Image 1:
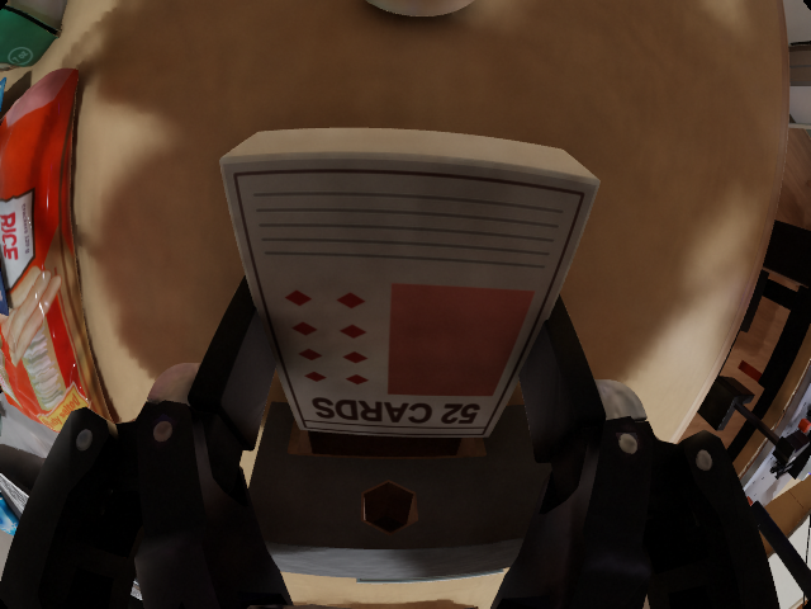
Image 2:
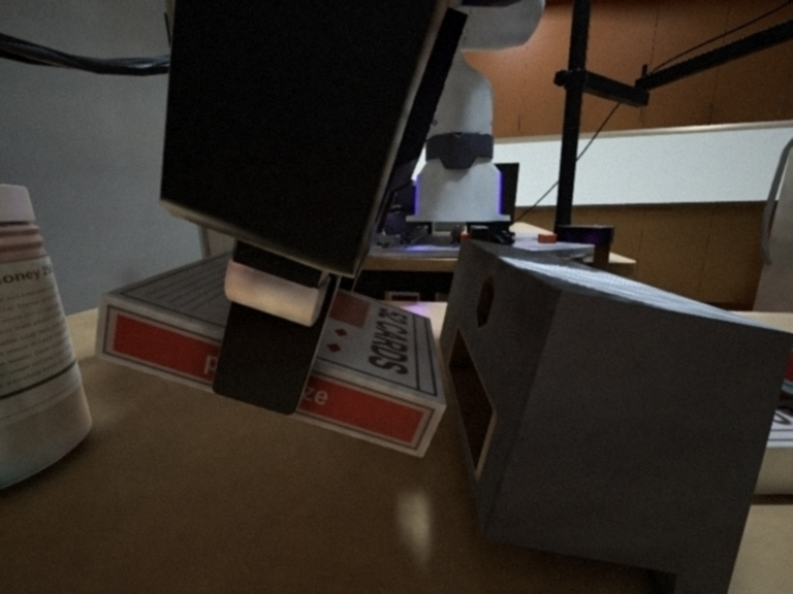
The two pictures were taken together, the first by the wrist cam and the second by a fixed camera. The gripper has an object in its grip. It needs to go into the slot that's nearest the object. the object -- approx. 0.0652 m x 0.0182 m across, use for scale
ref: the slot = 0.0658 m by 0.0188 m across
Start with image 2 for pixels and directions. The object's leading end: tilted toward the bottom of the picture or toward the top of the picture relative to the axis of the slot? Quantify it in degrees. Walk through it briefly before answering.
Leading end at (427, 372)
50 mm back along its center line: (291, 327)
If it were straight, that would be at (288, 347)
The difference has a component of 19.3 px toward the top of the picture
At about 2.9 px/mm, that's 19.3 / 2.9 = 6.7 mm
Its rear end leans asin(6.7 / 50) = 8° that way, so its leading end points toward the bottom of the picture
Final answer: 8 deg down
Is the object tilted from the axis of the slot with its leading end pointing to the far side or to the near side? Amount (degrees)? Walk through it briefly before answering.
If it were straight, the object would be seen about 82° from end-on
It's seen about 77° from end-on
Its rear end leans 82 - 77 = 5° to the near side, so its leading end points to the far side
Final answer: 5 deg to the far side
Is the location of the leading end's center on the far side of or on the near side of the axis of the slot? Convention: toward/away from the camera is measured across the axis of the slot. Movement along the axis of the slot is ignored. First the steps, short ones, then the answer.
Image 2: leading end at (427, 372), slot at (464, 381)
Image 1: leading end at (395, 414), slot at (387, 435)
Let g be the gap along the axis, d the offset away from image 2's camera, and s the offset downward in image 2
s ≈ -0.9 mm
In image 2 it looks 13.2 mm out along the axis: 0.97 g + 0.23 d = 13.2
In image 1 it looks 2.2 mm across the axis (right is positive): 0.87 d - 0.49 s = 2.2
Solving: g = 13.1 mm, d = 2.0 mm
Final answer: Far side
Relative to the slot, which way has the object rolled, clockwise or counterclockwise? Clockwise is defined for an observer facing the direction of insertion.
Clockwise
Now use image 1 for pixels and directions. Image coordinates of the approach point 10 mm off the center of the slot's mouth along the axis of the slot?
(388, 419)
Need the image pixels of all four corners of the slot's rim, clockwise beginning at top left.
(304, 412), (468, 415), (477, 454), (296, 452)
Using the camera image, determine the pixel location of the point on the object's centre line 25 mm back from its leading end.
(397, 371)
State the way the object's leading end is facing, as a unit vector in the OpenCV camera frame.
[-0.05, 0.74, 0.67]
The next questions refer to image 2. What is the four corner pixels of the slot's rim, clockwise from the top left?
(458, 326), (493, 410), (475, 472), (448, 365)
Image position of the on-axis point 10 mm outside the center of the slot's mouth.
(436, 376)
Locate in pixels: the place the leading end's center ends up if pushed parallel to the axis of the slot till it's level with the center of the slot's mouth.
(463, 379)
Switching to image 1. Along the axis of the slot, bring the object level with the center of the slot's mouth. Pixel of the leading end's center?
(393, 435)
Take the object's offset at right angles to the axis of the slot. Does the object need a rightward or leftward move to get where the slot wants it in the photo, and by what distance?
Leftward, 2.2 mm
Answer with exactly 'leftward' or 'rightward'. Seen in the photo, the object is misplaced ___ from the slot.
rightward
